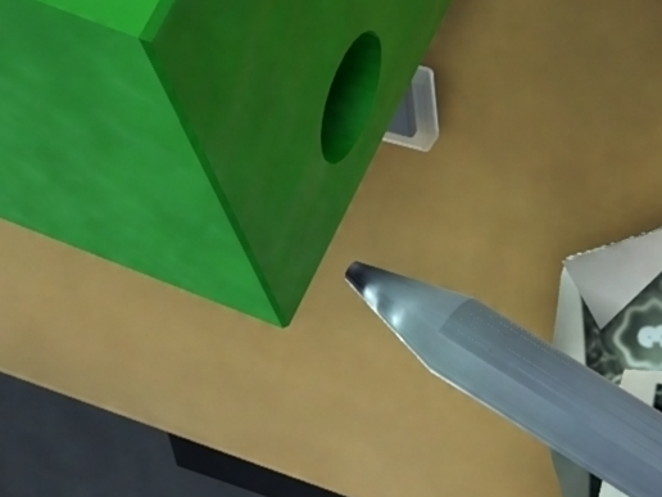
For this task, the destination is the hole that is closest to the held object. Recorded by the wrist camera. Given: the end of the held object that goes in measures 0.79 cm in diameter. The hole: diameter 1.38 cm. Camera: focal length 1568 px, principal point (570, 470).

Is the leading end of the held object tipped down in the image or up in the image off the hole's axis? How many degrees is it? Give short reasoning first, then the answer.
Leading end at (351, 270)
30 mm back along its center line: (620, 437)
If it were straight, that would be at (654, 387)
The difference has a component of 54.8 px down in the image
At about 11.29 px/mm, that's 54.8 / 11.29 = 4.9 mm
Its rear end leans asin(4.9 / 30) = 9° that way, so its leading end points up in the image
Answer: Up, 9°
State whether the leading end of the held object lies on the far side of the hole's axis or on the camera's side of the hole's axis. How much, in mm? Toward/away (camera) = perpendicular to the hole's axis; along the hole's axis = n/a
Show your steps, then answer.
Leading end at (351, 270), hole at (351, 98)
Gap along the axis ≈ 9.8 mm
Pushed straight in, it lands at (255, 233)
Its miss has a component of 46.7 px towards the camera
Scale that way ≈ 3.59 px/mm
Offset = 46.7 / 3.59 = 13.0 mm
Answer: Camera's side, 13.0 mm
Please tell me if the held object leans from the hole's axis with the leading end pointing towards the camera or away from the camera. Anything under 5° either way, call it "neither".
Away
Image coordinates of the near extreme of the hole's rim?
(330, 86)
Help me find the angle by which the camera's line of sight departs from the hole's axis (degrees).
71°
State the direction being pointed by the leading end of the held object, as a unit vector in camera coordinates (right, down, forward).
[-0.82, -0.52, 0.25]
